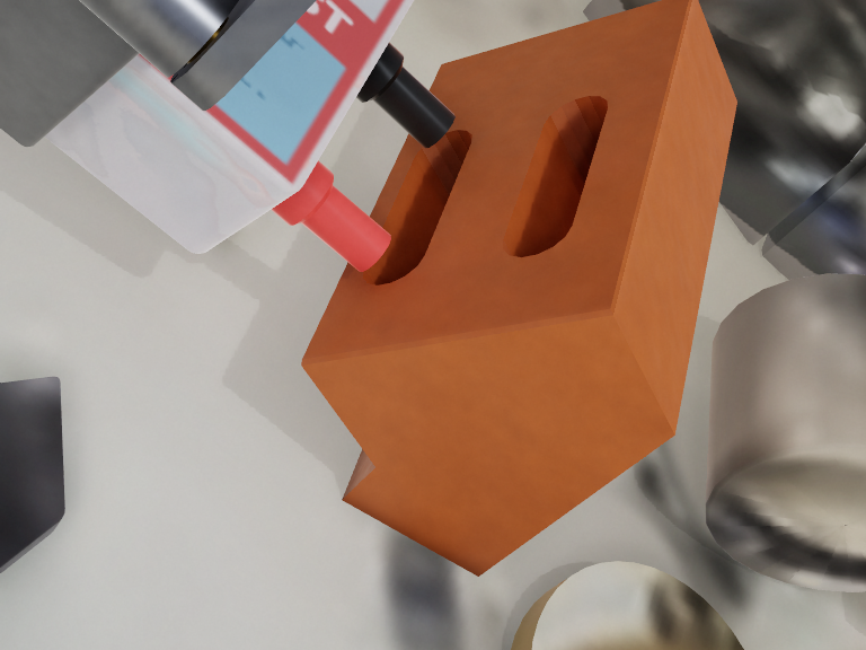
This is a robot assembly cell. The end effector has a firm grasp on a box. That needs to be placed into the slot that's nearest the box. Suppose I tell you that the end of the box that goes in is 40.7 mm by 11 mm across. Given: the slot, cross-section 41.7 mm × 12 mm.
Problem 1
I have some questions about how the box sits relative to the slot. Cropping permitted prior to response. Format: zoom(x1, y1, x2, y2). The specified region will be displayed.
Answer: zoom(210, 0, 580, 370)
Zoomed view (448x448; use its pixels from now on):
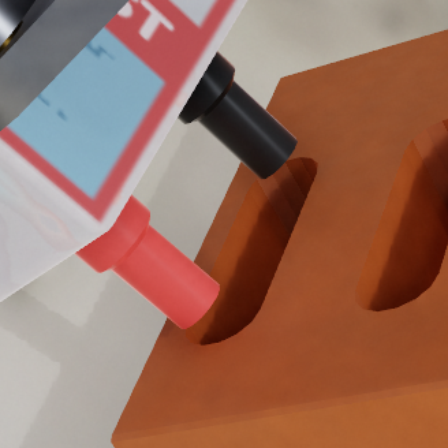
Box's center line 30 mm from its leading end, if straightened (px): [136, 55]
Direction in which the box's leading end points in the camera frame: [0.72, 0.60, 0.36]
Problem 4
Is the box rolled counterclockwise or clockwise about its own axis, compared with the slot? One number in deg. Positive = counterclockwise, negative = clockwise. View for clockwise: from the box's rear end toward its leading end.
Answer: -9
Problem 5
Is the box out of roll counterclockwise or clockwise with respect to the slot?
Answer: Clockwise
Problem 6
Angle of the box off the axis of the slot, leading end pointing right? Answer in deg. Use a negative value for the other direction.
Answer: 17
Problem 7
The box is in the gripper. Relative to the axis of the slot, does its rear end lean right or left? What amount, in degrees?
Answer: Left, 17 degrees
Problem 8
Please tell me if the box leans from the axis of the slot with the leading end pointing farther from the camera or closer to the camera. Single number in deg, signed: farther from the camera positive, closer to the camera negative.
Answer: -11
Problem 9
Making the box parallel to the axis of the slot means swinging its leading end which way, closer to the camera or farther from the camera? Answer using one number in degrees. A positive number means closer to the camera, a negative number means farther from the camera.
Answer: -11
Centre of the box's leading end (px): [240, 229]
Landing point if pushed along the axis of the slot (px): [251, 247]
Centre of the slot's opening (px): [254, 245]
